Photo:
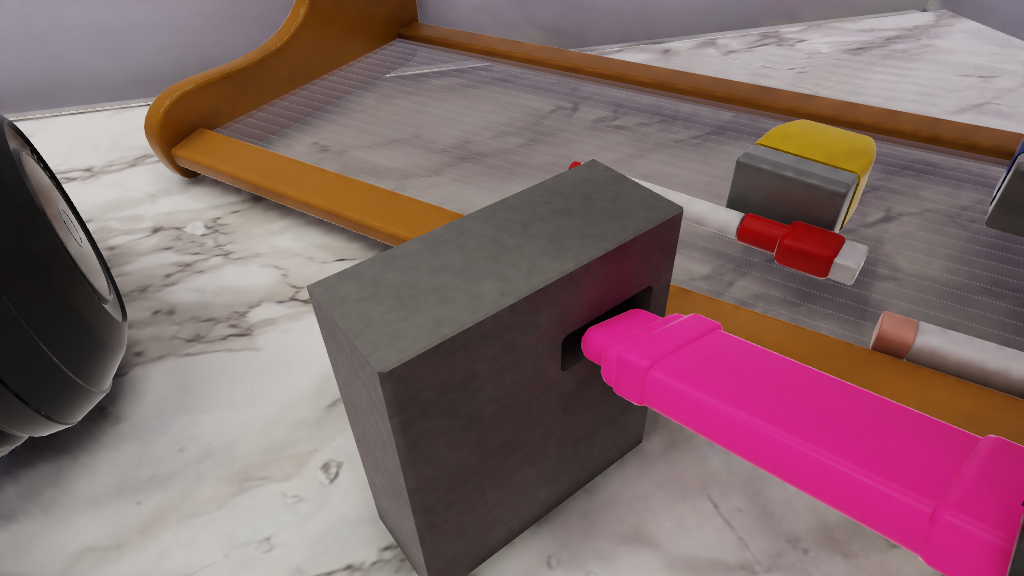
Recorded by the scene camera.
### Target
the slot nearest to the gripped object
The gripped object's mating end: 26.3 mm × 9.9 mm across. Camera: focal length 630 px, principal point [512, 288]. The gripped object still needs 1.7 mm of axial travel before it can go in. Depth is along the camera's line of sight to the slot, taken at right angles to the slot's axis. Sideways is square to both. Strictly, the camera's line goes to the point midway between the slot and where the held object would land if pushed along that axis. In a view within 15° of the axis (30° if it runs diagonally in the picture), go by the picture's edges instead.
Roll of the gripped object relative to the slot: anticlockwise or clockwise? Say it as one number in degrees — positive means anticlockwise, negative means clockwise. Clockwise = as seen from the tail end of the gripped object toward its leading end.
-13

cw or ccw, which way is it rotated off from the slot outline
cw

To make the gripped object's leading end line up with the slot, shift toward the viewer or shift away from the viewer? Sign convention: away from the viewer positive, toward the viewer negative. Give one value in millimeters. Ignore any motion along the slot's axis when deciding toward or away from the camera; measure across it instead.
3

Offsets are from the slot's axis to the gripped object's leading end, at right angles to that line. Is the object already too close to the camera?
Yes

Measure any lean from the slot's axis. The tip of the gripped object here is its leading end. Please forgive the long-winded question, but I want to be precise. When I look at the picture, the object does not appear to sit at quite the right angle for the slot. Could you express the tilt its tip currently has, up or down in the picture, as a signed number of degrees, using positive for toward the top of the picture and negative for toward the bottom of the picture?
-10°

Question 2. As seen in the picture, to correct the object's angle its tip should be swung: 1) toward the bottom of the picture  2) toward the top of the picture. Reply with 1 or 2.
2

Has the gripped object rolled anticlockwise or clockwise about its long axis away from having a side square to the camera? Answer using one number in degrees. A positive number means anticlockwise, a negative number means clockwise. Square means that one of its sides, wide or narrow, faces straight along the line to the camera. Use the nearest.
33
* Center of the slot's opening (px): [608, 327]
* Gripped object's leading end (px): [606, 328]
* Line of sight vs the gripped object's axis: 57 degrees
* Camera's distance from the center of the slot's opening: 14.0 cm
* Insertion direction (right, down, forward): [-0.61, -0.50, 0.61]
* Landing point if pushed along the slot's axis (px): [601, 324]
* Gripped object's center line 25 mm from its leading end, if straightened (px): [699, 400]
